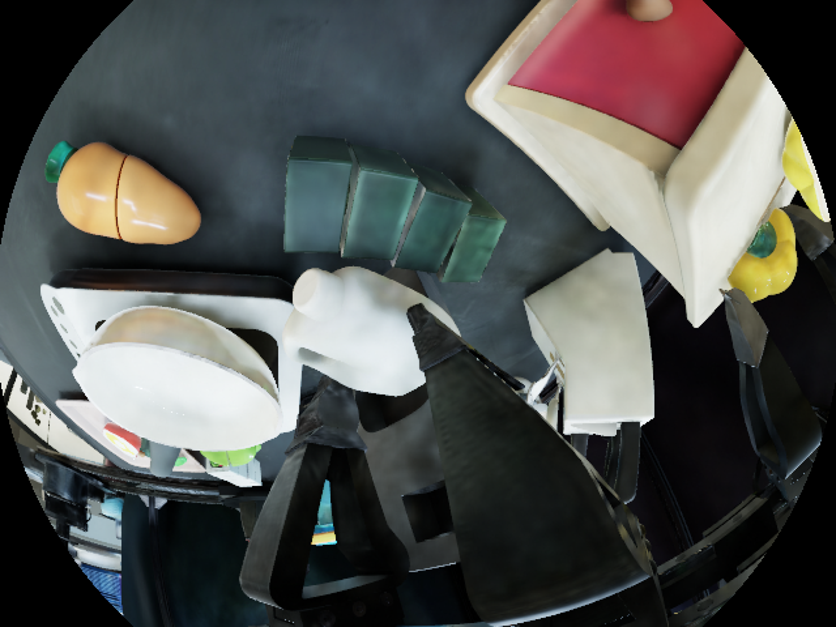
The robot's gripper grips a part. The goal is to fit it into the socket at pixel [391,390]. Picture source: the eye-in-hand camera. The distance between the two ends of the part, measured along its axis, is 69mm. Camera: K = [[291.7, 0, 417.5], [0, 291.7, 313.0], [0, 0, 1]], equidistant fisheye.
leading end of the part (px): [417, 353]
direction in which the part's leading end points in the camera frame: [0.48, 0.29, 0.83]
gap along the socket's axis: 3.4 mm
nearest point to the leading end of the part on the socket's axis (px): [387, 388]
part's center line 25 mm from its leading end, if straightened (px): [381, 331]
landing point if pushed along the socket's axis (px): [422, 355]

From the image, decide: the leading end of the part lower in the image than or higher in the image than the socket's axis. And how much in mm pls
higher, 20.0 mm

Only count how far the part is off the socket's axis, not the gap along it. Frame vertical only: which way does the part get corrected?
Toward the bottom

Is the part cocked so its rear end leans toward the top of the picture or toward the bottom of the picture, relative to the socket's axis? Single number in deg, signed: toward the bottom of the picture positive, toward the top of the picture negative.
+6

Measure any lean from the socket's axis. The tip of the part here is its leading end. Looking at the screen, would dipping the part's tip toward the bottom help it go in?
Yes

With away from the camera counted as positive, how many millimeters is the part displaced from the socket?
-7.8 mm

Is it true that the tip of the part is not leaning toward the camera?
Yes

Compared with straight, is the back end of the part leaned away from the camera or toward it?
Toward the camera
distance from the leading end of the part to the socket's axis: 21.5 mm
